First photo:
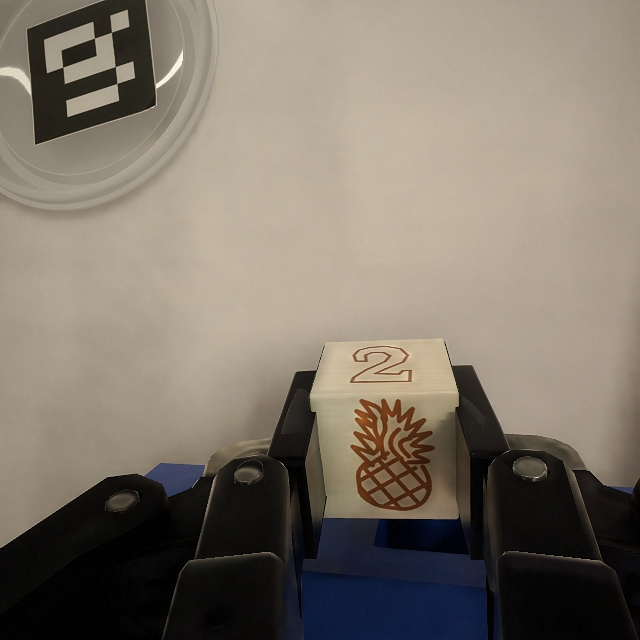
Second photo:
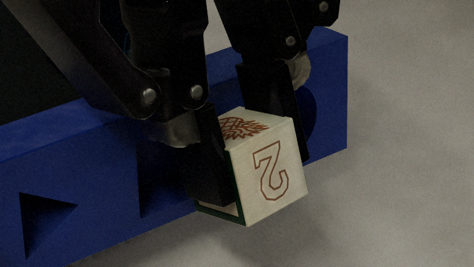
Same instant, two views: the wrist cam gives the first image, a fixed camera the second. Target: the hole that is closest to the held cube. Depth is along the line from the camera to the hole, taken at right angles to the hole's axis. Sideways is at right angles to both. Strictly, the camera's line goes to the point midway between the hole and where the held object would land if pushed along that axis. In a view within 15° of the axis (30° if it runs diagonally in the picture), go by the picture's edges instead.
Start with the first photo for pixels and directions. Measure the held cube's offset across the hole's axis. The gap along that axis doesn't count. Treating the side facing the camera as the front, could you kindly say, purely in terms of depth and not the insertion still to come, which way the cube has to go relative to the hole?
Toward the back
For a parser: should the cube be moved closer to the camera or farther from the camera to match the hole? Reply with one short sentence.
It should be moved farther from the camera.
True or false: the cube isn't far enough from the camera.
True
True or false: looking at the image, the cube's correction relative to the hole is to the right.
True
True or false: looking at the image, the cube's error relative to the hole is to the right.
False
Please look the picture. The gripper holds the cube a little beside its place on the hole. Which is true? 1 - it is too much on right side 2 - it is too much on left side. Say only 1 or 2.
2
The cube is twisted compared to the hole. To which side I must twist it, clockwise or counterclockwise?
Clockwise
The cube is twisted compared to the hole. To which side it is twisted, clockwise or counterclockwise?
Counterclockwise
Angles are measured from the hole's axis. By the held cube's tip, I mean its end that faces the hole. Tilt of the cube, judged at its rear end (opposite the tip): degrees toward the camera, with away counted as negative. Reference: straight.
10°
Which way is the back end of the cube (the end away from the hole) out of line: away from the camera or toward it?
Toward it
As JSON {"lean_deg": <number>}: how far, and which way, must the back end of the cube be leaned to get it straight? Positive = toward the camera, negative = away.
{"lean_deg": -10}
